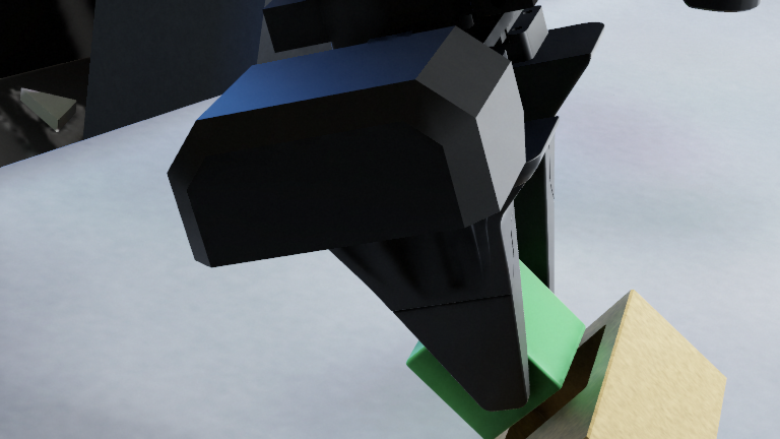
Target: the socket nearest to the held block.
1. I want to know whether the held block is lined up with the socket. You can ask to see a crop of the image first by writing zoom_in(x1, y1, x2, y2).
zoom_in(400, 219, 620, 439)
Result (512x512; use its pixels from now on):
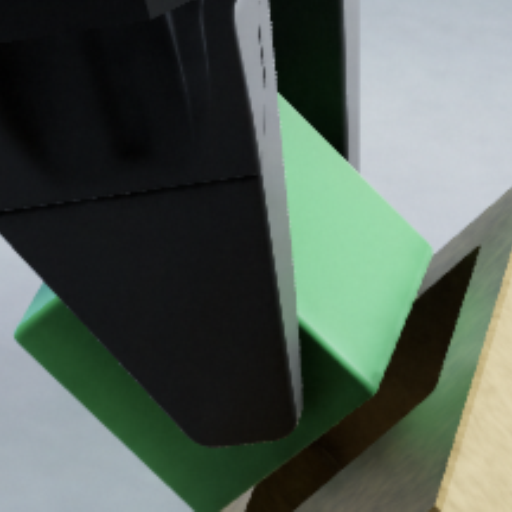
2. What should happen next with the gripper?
Turn the held block 6 deg anticlockwise, as seen from its rear end. Shift the held block 3 mm toward the viewer. Then guide it straight in.
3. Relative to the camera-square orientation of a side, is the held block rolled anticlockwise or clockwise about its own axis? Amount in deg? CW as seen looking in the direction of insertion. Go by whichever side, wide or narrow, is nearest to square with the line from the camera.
clockwise, 33 deg
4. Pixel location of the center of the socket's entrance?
(354, 403)
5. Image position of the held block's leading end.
(330, 394)
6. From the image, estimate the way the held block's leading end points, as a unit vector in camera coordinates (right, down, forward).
[0.71, 0.69, 0.11]
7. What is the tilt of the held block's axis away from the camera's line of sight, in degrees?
77 deg
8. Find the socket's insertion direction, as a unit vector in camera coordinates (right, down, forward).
[0.72, 0.68, 0.09]
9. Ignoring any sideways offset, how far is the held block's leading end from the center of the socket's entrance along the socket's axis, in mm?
2 mm
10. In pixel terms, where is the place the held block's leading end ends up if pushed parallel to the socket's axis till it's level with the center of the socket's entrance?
(344, 406)
